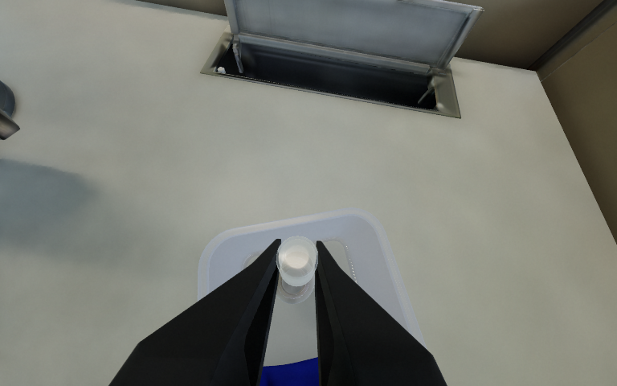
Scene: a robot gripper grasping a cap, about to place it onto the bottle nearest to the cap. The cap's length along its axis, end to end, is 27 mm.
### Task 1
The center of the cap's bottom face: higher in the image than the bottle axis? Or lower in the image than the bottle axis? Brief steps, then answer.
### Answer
Leading end at (297,267), bottle at (292,281)
Gap along the axis ≈ 2.2 mm
Pushed straight on, it lands at (297,267)
Its miss has a component of 13.9 px toward the top of the picture
Scale that way ≈ 1.76 px/mm
Offset = 13.9 / 1.76 = 7.9 mm
=> Higher
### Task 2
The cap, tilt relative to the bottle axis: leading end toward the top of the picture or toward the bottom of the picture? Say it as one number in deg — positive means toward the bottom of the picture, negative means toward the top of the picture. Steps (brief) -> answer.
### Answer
Leading end at (297,267)
20 mm back along its center line: (297,259)
If it were straight, that would be at (297,265)
The difference has a component of 6.6 px toward the top of the picture
At about 2.03 px/mm, that's 6.6 / 2.03 = 3.3 mm
Its tail end leans asin(3.3 / 20) = 9° that way, so its leading end points toward the bottom of the picture
=> 9
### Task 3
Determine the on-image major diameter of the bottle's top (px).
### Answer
25
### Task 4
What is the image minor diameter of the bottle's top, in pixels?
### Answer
22
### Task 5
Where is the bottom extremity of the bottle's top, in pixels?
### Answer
(292,293)
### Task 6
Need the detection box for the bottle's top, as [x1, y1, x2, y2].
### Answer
[281, 269, 303, 293]
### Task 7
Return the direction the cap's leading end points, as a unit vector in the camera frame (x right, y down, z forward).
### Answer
[-0.05, 0.54, 0.84]
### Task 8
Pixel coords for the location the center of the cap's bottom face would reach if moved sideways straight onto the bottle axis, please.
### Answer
(292,281)
